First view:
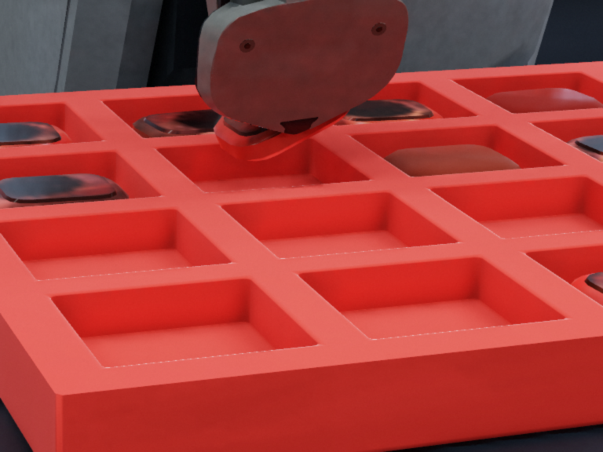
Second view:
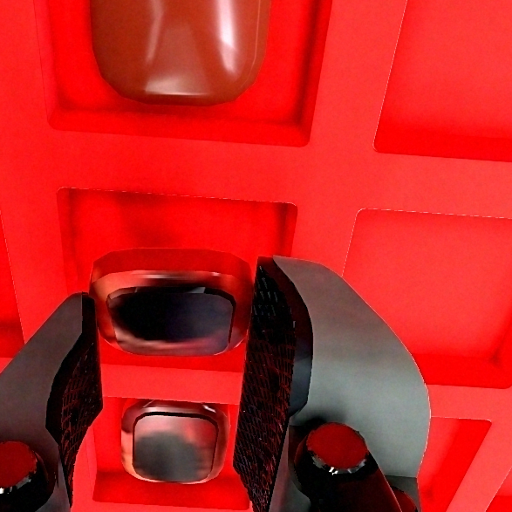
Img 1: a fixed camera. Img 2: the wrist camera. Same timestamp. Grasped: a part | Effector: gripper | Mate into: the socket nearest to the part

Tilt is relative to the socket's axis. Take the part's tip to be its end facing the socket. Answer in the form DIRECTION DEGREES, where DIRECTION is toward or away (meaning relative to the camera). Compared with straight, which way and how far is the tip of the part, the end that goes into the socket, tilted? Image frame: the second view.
toward 24.2
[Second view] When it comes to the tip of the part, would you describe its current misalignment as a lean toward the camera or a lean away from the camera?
Toward
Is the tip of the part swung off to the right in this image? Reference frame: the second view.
No.
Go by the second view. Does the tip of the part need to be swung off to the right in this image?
Yes.
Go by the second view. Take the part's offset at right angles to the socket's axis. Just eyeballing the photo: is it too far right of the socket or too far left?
It's too far left.
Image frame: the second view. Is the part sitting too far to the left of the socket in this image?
Yes
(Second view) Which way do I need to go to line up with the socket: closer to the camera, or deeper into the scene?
Deeper into the scene.
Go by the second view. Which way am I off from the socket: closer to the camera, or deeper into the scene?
Closer to the camera.
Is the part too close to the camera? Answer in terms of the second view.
Yes.
